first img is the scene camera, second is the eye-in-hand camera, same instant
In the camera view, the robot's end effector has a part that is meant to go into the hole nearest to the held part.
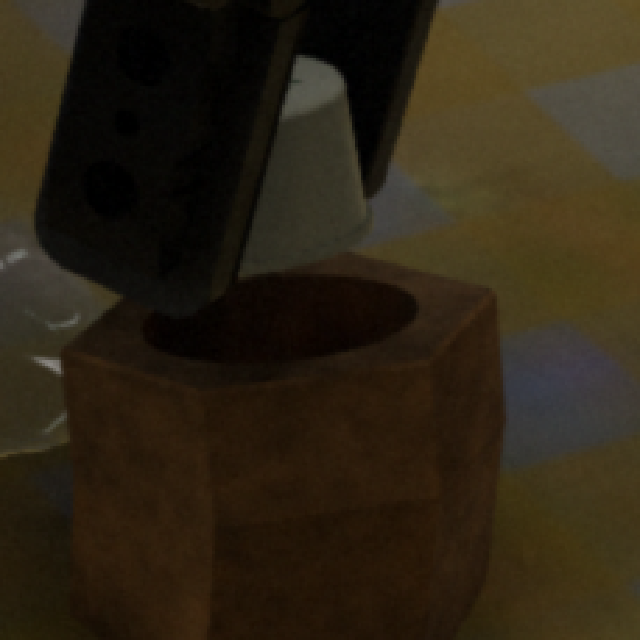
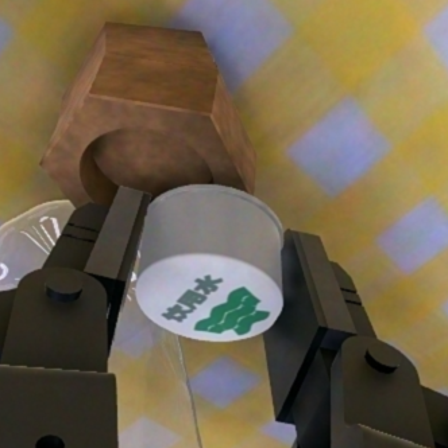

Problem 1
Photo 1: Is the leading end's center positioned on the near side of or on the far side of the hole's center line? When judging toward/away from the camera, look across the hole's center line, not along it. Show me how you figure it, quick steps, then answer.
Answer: Photo 1: leading end at [235, 237], hole at [279, 318]
Photo 2: leading end at [212, 235], hole at [146, 182]
Let g be the gap along the axis, d the offset away from photo 1's camera, and s the offset to the right in photo 1
s ≈ -4.2 mm
In photo 1 it looks 9.5 mm out along the axis: 0.95 g + 0.31 d = 9.5
In photo 2 it looks 16.5 mm across the axis (right is positive): -0.87 d - 0.5 s = 16.5
Solving: g = 15.4 mm, d = -16.6 mm
Answer: Near side
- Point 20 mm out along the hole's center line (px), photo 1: [264, 154]
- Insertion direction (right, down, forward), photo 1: [0.07, 0.94, 0.34]
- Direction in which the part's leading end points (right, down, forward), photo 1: [0.09, 0.94, 0.33]
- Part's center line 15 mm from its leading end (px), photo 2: [204, 291]
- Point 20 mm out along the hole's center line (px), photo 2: [130, 245]
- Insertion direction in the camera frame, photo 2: [0.09, -0.76, 0.65]
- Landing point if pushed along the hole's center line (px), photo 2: [218, 187]
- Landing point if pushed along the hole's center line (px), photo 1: [247, 366]

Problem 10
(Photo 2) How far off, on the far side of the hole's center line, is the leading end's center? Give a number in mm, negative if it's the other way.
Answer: -3.2

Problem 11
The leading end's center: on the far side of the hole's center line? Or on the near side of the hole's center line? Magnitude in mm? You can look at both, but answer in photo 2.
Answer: Near side, 3.2 mm
